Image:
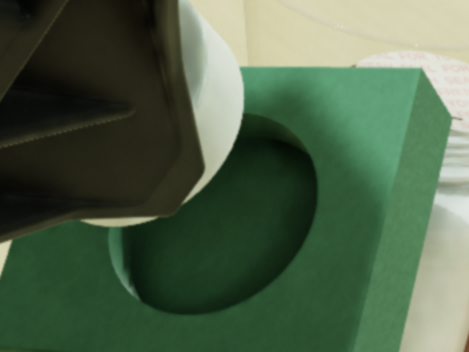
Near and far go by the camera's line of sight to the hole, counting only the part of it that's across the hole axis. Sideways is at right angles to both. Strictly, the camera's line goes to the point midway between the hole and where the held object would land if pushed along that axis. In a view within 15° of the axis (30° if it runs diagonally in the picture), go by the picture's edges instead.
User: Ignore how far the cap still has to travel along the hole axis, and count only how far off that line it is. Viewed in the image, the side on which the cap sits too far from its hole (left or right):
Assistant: Right

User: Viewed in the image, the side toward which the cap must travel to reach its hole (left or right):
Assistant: Left

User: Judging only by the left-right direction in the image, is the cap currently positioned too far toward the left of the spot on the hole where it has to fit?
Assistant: No

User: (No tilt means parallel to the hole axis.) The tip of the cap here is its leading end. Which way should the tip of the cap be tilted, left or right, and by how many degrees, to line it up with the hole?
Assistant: Left, 2 degrees

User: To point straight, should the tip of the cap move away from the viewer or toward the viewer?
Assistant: toward

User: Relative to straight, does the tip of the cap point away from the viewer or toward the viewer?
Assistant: away
